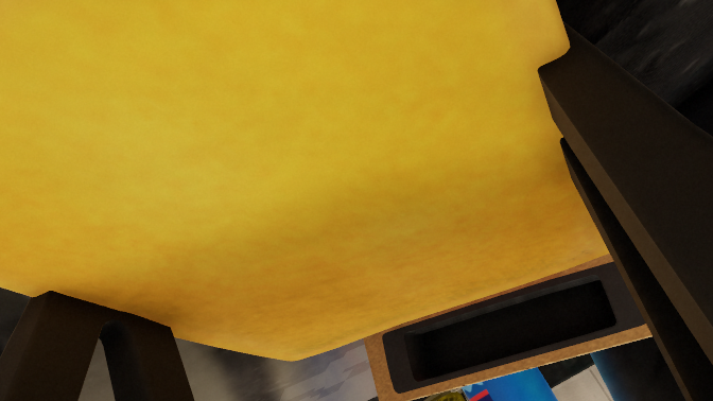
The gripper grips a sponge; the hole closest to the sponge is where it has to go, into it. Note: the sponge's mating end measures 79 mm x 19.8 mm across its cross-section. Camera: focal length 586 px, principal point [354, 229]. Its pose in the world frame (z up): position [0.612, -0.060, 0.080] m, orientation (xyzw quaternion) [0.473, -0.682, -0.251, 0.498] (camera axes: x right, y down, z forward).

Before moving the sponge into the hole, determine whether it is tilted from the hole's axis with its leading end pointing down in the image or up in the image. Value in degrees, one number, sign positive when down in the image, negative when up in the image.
9
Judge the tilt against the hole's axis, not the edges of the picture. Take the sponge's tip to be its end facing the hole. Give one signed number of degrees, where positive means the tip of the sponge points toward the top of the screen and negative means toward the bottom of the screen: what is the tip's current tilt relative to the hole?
-9
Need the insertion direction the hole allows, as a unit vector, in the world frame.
[-0.90, -0.44, 0.00]
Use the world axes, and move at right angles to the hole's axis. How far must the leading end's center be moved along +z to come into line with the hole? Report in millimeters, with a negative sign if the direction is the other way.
4.9
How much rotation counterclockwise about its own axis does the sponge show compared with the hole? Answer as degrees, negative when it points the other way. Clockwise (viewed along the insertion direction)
1
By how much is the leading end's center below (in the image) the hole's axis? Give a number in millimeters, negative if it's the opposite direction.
-10.6
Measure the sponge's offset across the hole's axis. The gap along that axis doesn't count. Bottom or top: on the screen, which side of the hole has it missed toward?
top
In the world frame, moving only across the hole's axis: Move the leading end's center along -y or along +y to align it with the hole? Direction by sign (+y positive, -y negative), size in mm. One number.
11.5
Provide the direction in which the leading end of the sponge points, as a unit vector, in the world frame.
[-0.90, -0.39, 0.17]
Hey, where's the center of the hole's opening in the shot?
[501, 329]
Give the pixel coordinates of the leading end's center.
[433, 272]
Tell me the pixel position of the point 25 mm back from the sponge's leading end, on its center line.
[384, 237]
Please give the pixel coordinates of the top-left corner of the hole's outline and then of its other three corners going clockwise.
[401, 333], [597, 271], [618, 326], [414, 382]
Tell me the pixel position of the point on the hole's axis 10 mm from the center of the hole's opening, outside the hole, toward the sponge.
[495, 329]
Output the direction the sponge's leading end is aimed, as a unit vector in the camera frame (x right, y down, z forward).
[0.48, 0.32, 0.82]
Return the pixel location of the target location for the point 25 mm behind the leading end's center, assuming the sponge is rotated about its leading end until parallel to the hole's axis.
[389, 258]
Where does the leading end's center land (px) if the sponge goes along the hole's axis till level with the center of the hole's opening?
[522, 301]
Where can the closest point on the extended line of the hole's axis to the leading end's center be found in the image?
[397, 321]
